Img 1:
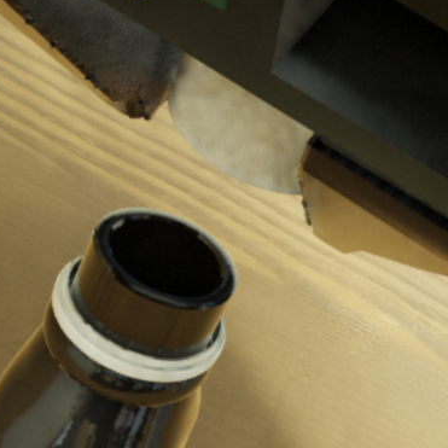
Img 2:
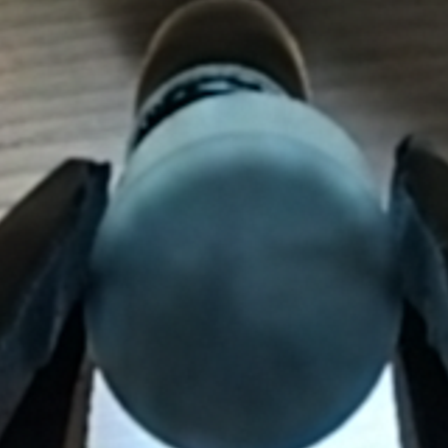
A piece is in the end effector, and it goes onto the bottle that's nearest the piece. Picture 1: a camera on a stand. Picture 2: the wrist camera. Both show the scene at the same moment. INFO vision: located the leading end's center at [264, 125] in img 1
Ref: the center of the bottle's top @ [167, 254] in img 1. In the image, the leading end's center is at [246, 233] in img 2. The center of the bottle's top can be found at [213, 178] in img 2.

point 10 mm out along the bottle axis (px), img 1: [189, 207]
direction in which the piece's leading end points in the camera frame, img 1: [-0.38, 0.68, 0.62]
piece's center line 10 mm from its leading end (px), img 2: [245, 273]
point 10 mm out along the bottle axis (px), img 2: [209, 193]
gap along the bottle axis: 30 mm
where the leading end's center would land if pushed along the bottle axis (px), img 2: [251, 180]
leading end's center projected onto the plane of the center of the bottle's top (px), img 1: [194, 273]

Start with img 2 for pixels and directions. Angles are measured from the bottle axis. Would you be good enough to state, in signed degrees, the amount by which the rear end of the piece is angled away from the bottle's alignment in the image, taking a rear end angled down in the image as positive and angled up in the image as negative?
+6.8°

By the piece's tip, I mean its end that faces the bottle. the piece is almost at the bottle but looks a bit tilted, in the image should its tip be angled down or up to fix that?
its tip should be angled down.

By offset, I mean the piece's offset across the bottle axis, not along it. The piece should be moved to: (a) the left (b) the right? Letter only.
a

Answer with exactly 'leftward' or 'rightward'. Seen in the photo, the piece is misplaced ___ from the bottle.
rightward

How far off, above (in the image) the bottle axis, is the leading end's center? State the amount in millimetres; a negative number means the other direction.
0

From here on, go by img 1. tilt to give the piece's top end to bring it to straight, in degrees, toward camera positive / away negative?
-6.8°

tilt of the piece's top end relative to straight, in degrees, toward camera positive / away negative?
+6.8°
